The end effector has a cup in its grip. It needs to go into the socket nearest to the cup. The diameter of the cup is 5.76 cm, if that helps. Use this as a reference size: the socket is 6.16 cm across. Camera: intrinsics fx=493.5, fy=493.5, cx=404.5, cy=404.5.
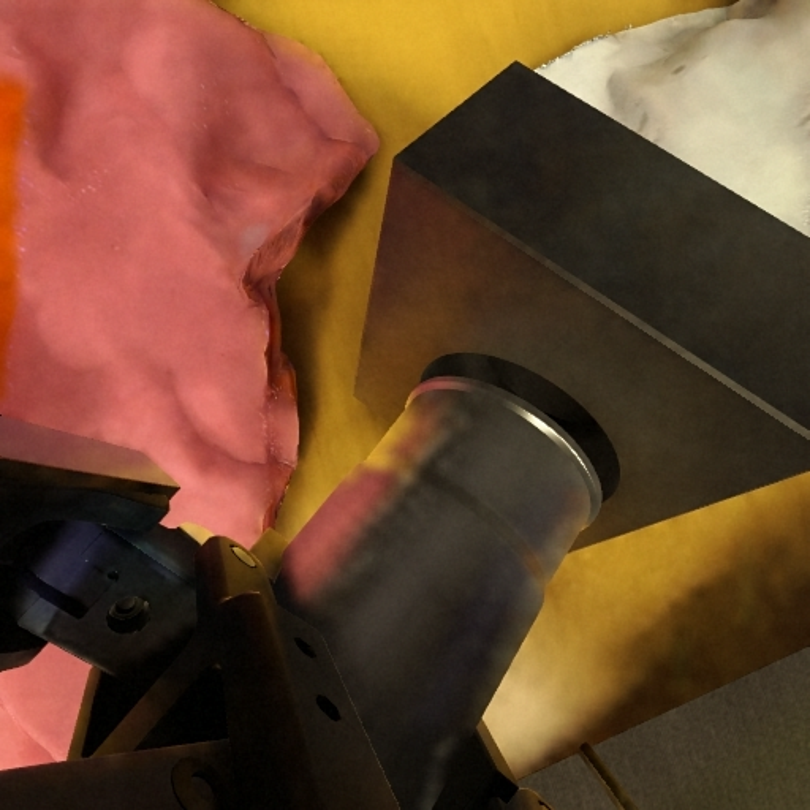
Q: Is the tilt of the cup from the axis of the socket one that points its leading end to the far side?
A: yes
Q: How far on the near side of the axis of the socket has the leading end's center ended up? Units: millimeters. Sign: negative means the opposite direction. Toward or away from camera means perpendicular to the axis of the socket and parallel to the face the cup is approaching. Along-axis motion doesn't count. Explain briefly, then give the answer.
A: Leading end at [495, 458], socket at [509, 436]
Gap along the axis ≈ 9.6 mm
Pushed straight in, it lands at [512, 433]
Its miss has a component of 4.6 px to the near side
Scale that way ≈ 1.82 px/mm
Offset = 4.6 / 1.82 = 2.5 mm
Answer: +2.5
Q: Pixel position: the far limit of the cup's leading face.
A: [470, 495]
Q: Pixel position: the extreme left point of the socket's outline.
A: [420, 378]
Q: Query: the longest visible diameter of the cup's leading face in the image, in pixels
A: 221 px
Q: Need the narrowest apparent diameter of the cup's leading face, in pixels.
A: 109 px
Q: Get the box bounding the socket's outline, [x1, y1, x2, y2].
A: [419, 352, 620, 507]
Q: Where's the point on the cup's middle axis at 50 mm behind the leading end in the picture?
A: [385, 618]
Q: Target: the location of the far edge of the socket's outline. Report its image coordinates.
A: [483, 475]
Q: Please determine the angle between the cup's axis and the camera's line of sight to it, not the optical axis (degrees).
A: 60 deg
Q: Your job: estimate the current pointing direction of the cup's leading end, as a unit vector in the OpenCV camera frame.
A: [0.58, -0.66, 0.47]
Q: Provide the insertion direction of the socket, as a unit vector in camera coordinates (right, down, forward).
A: [0.58, -0.69, 0.44]
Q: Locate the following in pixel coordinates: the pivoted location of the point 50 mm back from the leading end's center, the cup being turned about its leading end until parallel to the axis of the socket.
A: [386, 620]
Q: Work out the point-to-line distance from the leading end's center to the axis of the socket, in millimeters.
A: 2.5 mm
